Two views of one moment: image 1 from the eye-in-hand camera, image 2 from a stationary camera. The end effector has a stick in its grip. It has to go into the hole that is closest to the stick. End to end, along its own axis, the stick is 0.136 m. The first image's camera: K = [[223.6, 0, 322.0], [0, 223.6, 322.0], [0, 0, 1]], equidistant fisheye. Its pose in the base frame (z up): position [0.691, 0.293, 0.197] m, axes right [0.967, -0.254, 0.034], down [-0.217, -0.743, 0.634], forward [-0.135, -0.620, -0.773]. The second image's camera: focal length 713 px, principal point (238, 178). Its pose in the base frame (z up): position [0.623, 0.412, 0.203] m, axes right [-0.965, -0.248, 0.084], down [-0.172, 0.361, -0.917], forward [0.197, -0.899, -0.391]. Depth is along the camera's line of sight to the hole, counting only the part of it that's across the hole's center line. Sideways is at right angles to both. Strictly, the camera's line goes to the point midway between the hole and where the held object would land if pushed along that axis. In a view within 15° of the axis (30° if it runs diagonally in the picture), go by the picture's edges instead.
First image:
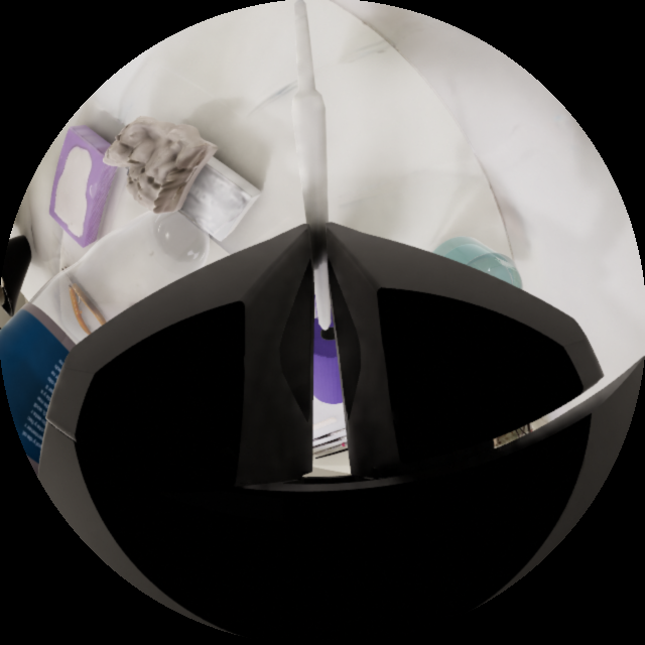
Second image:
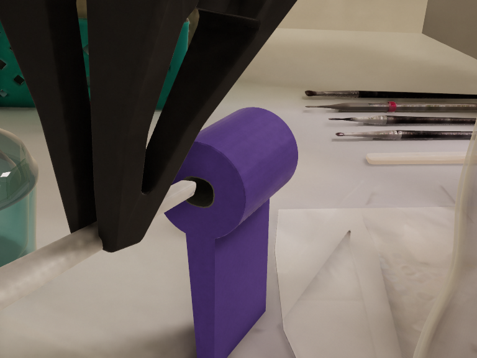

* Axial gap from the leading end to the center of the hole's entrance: 9.7 mm
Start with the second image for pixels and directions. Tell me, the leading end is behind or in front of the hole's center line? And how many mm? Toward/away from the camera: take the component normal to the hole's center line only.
In front, 6.9 mm
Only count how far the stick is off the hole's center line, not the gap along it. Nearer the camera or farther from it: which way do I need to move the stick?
Farther from it.
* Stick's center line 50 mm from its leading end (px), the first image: (317, 225)
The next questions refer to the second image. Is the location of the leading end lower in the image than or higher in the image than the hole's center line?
Higher
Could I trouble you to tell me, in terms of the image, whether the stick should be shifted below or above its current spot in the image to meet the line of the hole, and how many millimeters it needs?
Below, 2.6 mm
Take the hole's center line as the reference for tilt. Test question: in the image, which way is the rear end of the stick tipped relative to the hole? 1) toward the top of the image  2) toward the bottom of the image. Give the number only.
1
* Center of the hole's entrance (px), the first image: (331, 333)
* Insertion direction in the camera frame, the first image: [0.06, 0.77, 0.63]
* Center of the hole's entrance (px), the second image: (197, 192)
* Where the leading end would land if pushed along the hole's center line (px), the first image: (326, 342)
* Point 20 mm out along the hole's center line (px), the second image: (165, 215)
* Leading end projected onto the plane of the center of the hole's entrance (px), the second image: (207, 174)
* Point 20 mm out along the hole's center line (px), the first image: (329, 301)
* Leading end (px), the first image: (325, 328)
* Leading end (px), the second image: (192, 185)
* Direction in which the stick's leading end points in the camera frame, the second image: [0.42, -0.25, 0.87]
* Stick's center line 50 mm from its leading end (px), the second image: (91, 238)
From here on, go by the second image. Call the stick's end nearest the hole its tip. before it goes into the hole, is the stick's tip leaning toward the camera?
no
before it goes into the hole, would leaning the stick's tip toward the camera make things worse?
no
